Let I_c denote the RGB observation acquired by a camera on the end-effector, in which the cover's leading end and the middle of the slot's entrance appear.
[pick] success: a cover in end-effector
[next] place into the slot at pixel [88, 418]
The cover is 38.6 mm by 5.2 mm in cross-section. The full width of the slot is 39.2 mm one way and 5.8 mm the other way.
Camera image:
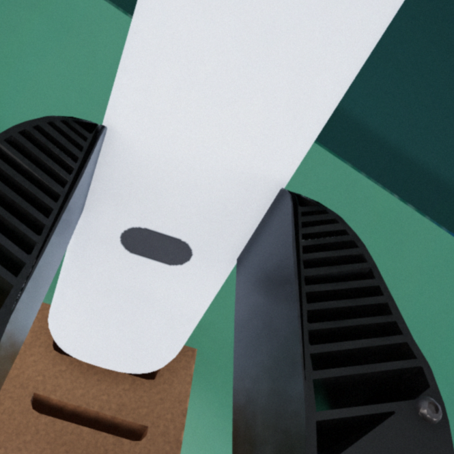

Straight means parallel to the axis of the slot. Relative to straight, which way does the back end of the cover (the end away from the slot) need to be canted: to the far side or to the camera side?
Camera side

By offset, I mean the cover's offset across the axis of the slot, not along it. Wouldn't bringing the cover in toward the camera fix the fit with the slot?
Yes

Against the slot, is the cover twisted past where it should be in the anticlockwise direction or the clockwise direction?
anticlockwise

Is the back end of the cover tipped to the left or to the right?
right
